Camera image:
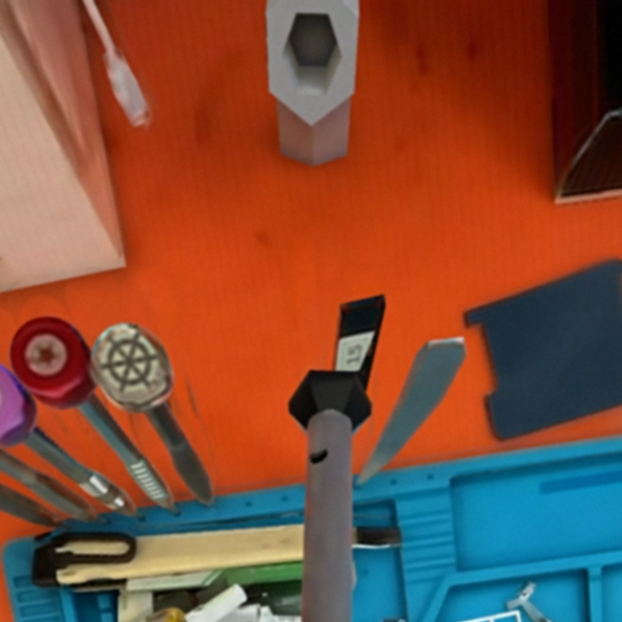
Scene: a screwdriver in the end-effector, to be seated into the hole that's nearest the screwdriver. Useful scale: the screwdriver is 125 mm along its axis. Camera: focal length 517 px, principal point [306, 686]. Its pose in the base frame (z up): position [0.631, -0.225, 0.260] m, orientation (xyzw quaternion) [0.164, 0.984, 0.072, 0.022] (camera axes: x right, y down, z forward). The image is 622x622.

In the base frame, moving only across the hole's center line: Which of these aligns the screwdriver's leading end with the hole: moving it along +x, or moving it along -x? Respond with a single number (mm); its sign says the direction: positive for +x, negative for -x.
6
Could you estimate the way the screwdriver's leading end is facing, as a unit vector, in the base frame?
[-0.31, -0.84, -0.45]
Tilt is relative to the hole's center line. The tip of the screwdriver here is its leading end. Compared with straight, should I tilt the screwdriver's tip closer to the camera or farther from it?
Farther from the camera.
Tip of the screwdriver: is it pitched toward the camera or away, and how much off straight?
Toward, 5°
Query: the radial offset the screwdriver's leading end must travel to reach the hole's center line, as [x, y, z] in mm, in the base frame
[6.5, -2.5, 0.1]
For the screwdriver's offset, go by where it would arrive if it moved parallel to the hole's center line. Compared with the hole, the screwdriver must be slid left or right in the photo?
Left
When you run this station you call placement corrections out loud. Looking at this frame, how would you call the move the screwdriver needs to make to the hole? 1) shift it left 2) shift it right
1
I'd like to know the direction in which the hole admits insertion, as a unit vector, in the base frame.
[-0.29, -0.80, -0.53]
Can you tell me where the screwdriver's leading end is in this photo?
[330, 398]
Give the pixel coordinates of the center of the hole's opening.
[311, 55]
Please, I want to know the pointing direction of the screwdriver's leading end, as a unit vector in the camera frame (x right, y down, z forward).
[0.03, -0.95, 0.32]
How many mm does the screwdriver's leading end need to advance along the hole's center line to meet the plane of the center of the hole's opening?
145 mm
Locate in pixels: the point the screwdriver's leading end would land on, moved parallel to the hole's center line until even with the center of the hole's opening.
[335, 56]
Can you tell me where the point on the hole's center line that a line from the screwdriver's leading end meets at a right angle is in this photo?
[292, 397]
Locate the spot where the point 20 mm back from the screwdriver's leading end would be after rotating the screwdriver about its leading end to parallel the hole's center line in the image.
[329, 480]
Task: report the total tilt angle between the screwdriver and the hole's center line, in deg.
5
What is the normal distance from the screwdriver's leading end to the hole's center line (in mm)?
7
